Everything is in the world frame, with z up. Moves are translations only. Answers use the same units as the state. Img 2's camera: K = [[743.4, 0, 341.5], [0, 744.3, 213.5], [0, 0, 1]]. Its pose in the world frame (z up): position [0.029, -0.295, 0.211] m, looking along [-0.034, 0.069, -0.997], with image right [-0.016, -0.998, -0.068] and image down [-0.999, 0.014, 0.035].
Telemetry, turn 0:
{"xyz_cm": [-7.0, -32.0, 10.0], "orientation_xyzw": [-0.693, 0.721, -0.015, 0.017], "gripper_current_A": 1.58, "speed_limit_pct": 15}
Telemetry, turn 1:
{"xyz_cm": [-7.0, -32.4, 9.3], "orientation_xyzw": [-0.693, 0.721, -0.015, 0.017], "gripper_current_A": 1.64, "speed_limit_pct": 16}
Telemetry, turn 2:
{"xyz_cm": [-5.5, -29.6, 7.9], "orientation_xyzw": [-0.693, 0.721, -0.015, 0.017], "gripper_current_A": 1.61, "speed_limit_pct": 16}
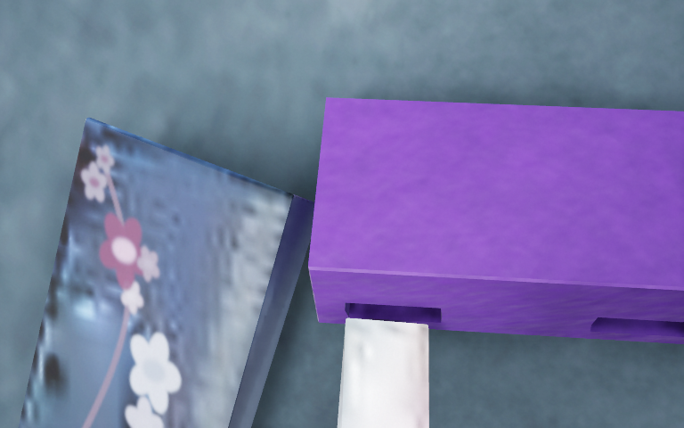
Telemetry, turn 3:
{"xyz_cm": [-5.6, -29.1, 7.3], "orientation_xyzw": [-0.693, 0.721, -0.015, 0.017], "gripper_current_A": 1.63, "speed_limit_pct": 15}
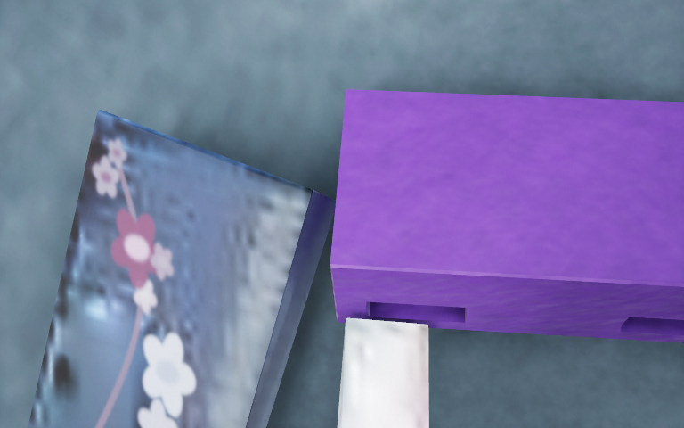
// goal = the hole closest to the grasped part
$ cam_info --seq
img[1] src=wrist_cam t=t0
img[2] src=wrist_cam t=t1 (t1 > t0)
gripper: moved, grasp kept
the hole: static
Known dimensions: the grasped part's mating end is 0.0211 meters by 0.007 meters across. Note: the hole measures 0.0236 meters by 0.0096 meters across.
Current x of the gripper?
-5.6 cm
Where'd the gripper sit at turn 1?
[-7.0, -32.4, 9.3]
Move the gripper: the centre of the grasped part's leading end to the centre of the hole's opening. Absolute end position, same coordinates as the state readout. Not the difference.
[-5.2, -29.8, 7.7]
